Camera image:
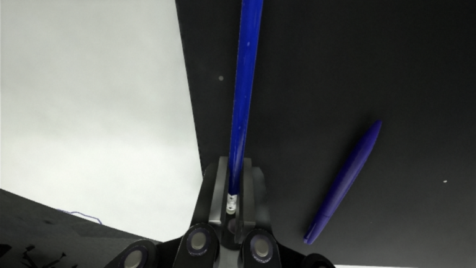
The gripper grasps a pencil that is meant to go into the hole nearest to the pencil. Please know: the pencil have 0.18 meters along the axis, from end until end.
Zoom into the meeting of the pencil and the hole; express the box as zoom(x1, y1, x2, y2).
zoom(180, 160, 280, 260)
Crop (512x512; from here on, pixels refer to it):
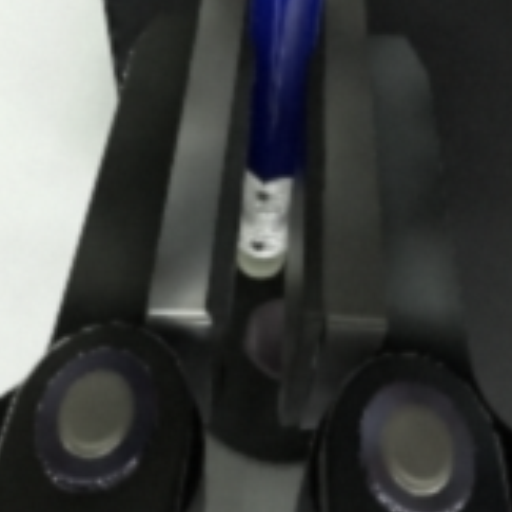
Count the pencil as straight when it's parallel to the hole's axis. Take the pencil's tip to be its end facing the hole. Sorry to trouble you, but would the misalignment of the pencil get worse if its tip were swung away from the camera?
No
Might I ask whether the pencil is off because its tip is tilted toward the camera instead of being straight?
Yes
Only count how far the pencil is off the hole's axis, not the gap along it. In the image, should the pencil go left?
No
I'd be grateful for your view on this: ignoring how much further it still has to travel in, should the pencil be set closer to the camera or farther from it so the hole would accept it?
closer
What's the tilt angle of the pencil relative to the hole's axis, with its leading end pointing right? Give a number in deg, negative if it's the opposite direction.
-1
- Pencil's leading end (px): (259, 265)
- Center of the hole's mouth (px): (283, 336)
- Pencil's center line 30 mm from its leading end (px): (280, 67)
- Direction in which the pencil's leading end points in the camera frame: [-0.09, 0.91, 0.41]
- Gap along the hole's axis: 8.9 mm
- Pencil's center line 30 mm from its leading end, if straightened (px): (270, 86)
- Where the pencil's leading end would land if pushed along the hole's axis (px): (256, 307)
